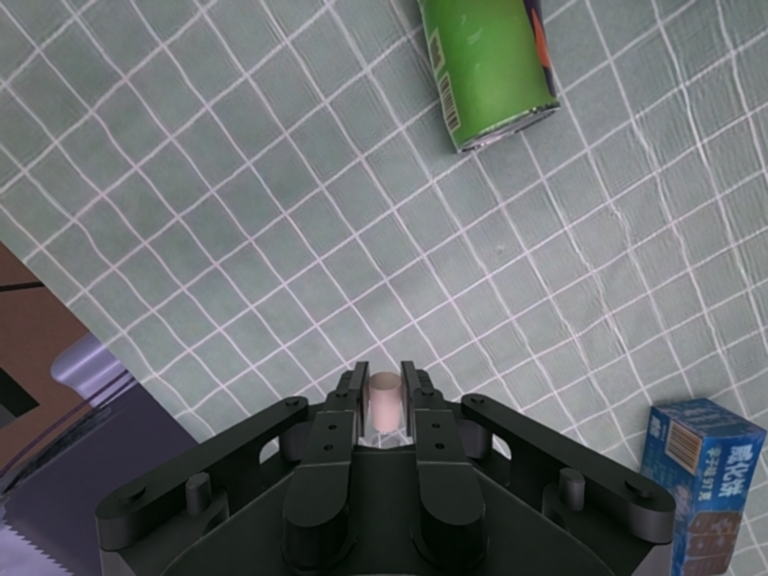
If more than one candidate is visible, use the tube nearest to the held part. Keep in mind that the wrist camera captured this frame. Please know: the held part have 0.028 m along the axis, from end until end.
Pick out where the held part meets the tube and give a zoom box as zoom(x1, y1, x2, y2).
zoom(340, 350, 470, 480)
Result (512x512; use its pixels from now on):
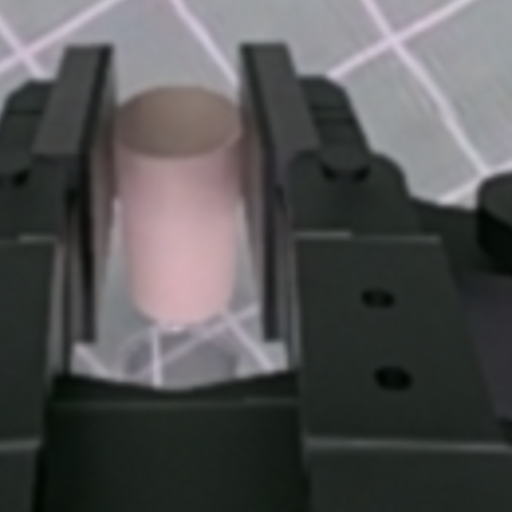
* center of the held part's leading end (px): (181,287)
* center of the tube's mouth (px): (179,372)
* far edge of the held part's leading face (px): (180,251)
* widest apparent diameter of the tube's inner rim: 119 px
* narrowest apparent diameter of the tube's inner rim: 96 px
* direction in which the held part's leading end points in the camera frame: [0.02, 0.97, 0.25]
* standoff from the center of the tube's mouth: 10.3 mm
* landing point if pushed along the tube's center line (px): (182,345)
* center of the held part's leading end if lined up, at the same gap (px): (177,313)

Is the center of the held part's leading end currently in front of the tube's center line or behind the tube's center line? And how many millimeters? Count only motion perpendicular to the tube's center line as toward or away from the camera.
behind, 4.9 mm

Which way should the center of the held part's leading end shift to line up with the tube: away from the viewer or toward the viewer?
toward
